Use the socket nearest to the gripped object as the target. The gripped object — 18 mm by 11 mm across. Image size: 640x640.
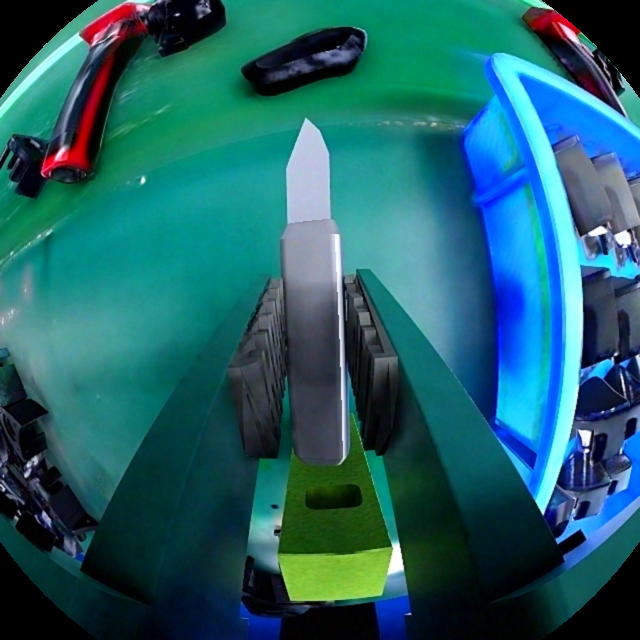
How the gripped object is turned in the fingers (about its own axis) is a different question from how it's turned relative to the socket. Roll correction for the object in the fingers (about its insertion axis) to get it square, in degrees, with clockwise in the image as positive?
-10.4°
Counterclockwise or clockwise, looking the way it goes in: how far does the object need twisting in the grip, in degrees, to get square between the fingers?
counterclockwise, 10.4 degrees
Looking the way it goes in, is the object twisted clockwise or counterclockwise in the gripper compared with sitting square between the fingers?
It's twisted clockwise in the gripper.
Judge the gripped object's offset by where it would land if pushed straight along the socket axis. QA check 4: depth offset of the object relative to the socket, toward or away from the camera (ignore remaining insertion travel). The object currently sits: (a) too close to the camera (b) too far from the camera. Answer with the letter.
b
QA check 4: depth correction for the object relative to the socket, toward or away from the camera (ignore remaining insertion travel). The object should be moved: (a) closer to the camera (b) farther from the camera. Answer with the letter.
a
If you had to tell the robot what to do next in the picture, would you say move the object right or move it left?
I'd say move it right.
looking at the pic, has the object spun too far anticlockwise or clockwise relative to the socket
clockwise
